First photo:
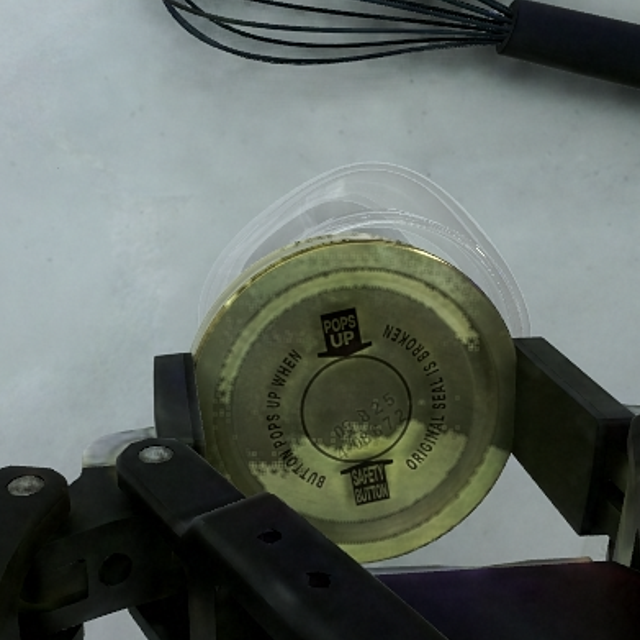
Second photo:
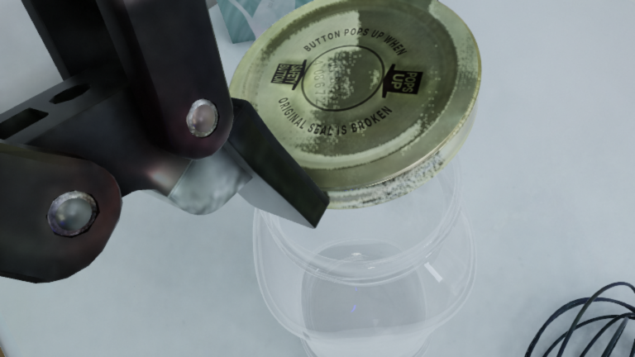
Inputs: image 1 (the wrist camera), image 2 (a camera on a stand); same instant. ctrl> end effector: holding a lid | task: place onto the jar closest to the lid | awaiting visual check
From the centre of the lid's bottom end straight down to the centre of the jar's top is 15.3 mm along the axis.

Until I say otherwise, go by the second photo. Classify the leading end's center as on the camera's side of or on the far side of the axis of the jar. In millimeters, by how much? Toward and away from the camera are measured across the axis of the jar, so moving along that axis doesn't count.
12.9 mm to the far side

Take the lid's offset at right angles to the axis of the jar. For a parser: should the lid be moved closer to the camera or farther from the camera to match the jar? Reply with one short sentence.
It should be moved closer to the camera.

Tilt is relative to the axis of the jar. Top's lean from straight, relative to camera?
3° toward the camera.

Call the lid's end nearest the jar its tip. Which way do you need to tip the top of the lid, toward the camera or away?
away

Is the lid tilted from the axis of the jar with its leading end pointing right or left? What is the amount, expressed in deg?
9 degrees right
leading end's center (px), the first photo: (342, 393)
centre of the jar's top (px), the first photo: (386, 349)
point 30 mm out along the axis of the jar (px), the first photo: (410, 371)
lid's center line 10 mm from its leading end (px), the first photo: (354, 408)
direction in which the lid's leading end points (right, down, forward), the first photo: [-0.04, -0.20, 0.98]
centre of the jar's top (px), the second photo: (355, 169)
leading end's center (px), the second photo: (350, 100)
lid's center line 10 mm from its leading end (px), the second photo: (343, 76)
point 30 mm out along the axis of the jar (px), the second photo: (352, 98)
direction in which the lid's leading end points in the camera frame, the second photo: [0.27, 0.46, 0.85]
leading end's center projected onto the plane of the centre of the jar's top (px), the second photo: (352, 135)
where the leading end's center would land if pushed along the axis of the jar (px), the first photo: (336, 380)
